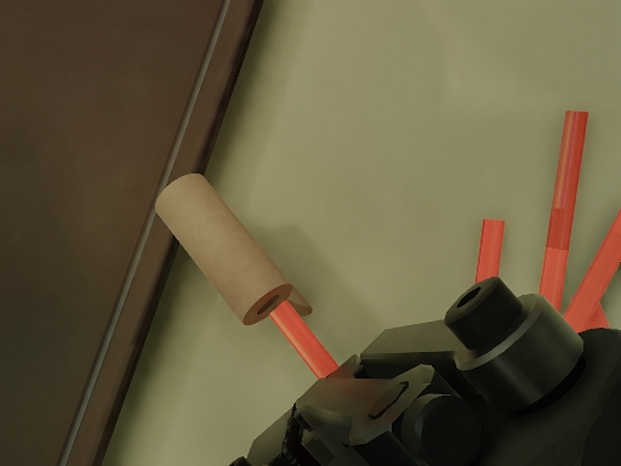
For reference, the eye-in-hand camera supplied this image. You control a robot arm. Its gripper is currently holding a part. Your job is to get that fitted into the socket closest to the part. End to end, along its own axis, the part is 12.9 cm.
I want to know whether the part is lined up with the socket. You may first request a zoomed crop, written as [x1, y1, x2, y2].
[220, 240, 350, 370]
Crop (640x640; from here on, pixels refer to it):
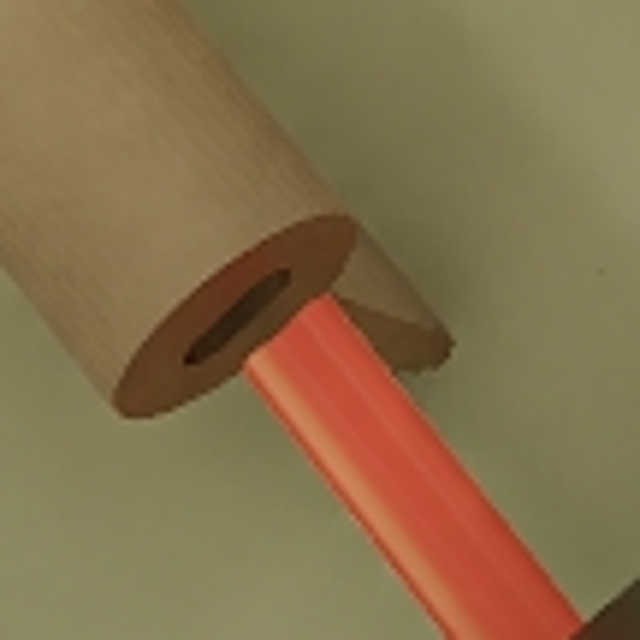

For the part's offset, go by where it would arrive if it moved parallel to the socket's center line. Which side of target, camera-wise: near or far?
Near.

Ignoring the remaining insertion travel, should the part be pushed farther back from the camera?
Yes.

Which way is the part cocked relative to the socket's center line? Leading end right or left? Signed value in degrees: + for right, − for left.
1

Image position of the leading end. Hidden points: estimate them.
(286, 334)

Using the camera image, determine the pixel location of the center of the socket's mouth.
(237, 317)

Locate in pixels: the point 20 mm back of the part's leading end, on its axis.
(505, 617)

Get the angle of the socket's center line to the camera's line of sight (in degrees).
72°

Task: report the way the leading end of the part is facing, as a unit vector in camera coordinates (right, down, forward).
[-0.60, -0.71, 0.35]

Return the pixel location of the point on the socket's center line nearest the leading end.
(271, 359)

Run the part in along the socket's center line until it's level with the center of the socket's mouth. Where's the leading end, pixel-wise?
(252, 291)
